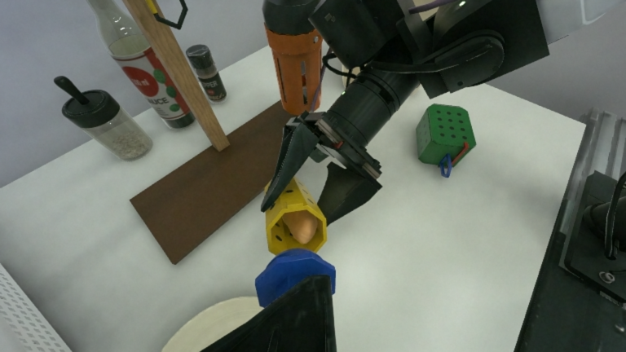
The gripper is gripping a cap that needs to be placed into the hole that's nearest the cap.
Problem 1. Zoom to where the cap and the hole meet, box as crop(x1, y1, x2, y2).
crop(250, 200, 380, 330)
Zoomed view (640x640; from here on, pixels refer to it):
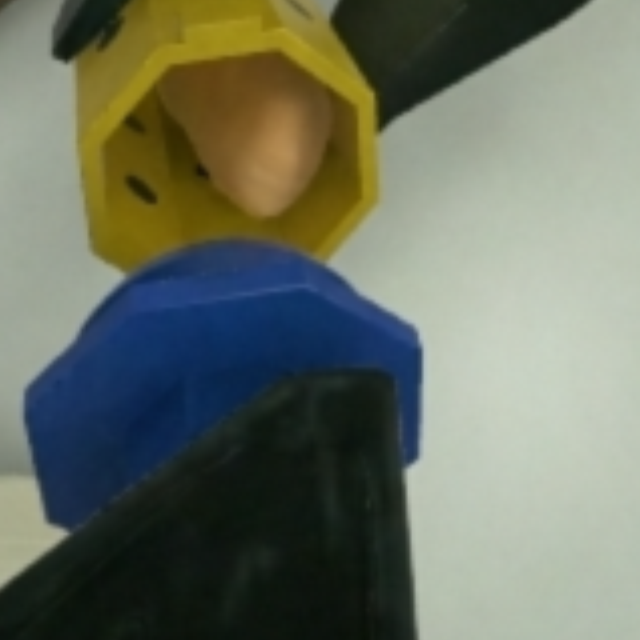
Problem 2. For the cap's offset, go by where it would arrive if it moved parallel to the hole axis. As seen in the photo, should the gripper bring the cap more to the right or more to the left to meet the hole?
It should bring it more to the right.
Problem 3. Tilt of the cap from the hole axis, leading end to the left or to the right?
right
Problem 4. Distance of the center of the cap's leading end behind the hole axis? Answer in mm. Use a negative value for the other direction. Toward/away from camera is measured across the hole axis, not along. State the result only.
5.7
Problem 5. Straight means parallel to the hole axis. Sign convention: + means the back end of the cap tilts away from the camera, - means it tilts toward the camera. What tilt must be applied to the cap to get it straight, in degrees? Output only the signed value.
-10
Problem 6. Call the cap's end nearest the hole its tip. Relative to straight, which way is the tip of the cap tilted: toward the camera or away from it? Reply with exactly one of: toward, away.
toward
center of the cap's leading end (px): [221, 337]
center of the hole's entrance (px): [234, 174]
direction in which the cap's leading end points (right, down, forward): [-0.17, -0.43, 0.89]
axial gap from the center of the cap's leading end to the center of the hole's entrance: 28.0 mm
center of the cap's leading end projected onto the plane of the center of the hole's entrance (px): [195, 219]
